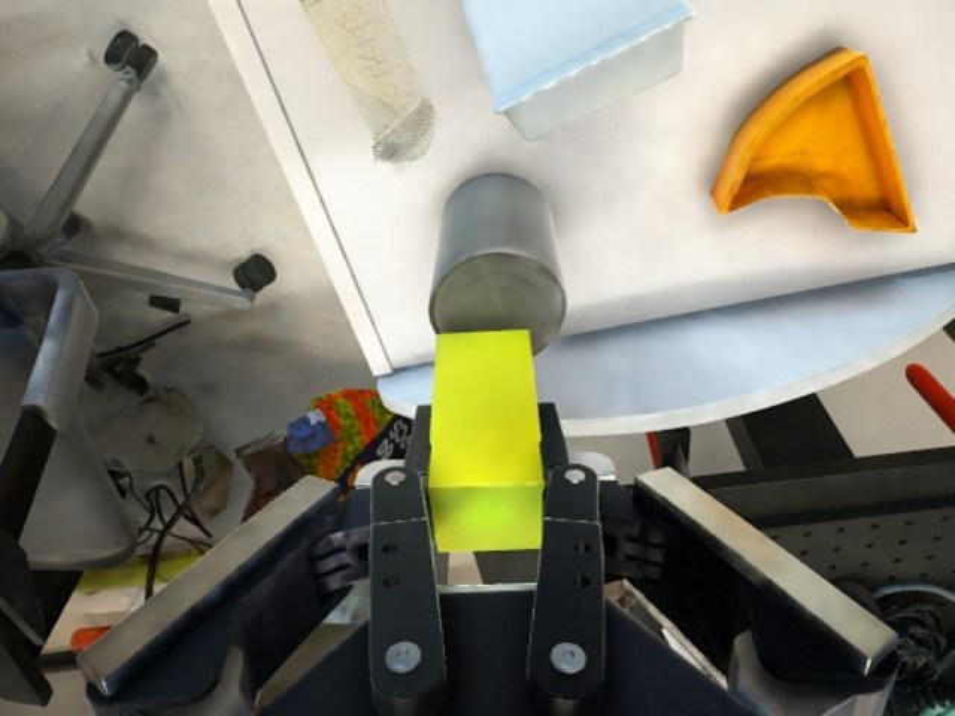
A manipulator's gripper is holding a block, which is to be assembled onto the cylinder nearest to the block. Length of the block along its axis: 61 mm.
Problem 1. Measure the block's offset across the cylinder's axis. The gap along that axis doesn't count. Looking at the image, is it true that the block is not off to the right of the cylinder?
Yes
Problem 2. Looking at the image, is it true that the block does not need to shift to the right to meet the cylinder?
No
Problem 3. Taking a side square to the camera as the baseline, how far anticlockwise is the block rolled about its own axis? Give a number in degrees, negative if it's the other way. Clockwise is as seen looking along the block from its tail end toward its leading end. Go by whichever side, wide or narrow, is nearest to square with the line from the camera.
2
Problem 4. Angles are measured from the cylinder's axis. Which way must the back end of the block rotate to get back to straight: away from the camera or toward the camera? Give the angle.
Toward the camera, 3°
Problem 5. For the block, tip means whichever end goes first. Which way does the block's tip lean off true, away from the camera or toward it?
Toward
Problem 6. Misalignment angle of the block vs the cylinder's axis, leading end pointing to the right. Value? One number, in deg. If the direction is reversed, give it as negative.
-1
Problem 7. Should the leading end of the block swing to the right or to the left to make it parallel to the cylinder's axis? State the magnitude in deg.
1° right
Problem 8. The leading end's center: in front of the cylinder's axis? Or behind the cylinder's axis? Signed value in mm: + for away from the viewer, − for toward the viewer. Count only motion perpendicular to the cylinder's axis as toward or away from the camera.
19.3
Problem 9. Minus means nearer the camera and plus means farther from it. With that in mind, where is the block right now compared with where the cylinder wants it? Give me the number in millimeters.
+19.3 mm
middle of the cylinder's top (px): (497, 311)
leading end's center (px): (485, 364)
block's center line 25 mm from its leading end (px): (486, 419)
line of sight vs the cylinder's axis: 33°
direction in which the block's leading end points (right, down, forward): [-0.01, -0.66, 0.75]
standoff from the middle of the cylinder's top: 2.8 mm
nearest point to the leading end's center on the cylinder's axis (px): (497, 316)
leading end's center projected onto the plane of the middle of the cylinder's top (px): (485, 359)
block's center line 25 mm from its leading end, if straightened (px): (484, 416)
